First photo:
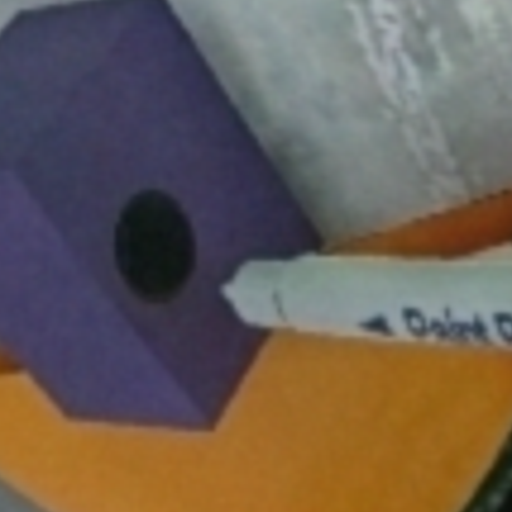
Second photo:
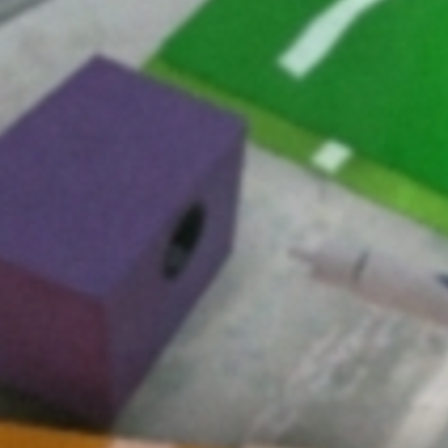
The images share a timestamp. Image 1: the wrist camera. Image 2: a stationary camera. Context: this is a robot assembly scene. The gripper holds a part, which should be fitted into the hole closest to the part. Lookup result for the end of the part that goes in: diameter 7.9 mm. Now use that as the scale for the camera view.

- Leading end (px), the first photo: (226, 289)
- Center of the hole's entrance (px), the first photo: (156, 246)
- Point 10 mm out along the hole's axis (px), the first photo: (208, 245)
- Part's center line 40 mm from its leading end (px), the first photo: (474, 306)
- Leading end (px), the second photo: (287, 249)
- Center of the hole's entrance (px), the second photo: (185, 241)
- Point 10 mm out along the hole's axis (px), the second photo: (235, 262)
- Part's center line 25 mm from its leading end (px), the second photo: (425, 292)
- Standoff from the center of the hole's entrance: 19 mm
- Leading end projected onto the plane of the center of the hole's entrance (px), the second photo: (187, 206)
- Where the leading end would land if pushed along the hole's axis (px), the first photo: (123, 289)
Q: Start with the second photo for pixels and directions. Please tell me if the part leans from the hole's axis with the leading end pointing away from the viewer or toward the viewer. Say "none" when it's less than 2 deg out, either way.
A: Away
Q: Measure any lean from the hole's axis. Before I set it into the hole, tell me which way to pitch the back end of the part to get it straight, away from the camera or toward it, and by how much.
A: Away from the camera by 4°
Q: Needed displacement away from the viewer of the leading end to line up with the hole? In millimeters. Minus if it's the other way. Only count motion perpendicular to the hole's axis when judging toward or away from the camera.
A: 6
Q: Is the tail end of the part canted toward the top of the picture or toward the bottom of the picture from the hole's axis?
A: Up
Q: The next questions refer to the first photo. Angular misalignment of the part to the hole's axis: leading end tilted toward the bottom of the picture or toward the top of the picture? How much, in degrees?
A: Up, 3 deg
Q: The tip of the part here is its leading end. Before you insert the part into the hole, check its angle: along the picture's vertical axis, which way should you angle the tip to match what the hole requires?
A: Down
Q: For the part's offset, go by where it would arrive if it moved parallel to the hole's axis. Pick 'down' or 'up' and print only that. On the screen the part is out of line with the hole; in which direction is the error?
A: down
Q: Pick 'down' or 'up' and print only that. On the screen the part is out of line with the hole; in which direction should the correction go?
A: up
